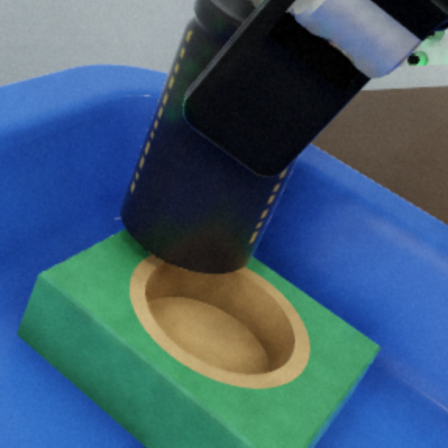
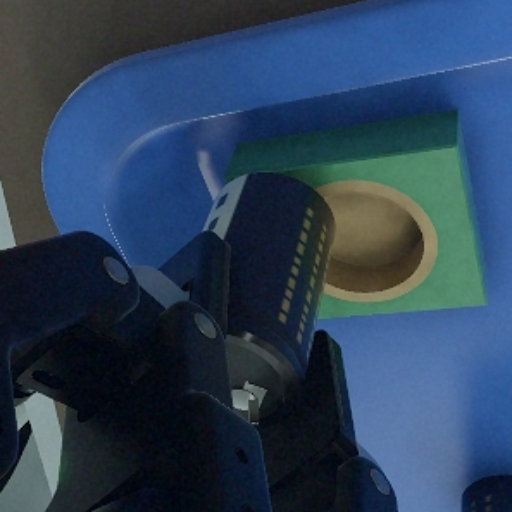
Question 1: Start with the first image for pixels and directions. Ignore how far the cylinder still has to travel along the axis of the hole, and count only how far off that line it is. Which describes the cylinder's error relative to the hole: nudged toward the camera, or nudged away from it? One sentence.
It's nudged away from the camera.
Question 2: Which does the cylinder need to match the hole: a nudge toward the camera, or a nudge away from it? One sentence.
It needs a nudge toward the camera.
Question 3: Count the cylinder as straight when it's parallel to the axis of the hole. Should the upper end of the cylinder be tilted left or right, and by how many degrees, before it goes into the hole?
Right, 1.5 degrees
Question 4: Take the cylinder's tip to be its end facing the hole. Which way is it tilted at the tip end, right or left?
right
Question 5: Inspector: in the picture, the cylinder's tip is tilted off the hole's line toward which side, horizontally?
Right
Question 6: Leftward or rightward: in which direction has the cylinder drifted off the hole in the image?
Leftward
